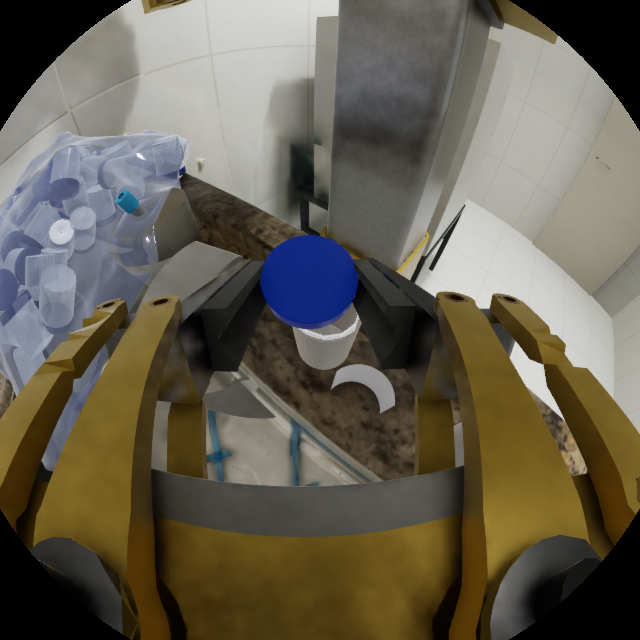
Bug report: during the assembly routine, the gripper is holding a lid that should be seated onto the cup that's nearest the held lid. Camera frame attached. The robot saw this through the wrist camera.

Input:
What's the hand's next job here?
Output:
Tilt the lid's top 15° away from the viewer, pivoting on its bottom. Shift the lid 9.7 mm to the right. Then push it straight on.
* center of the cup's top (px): (326, 306)
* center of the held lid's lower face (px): (309, 284)
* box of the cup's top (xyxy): [292, 279, 361, 337]
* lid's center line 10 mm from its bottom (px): (309, 275)
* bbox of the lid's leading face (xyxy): [263, 244, 355, 329]
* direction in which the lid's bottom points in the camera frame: [-0.03, 0.26, 0.97]
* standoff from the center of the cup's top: 22.0 mm
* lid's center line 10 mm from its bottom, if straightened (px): (309, 270)
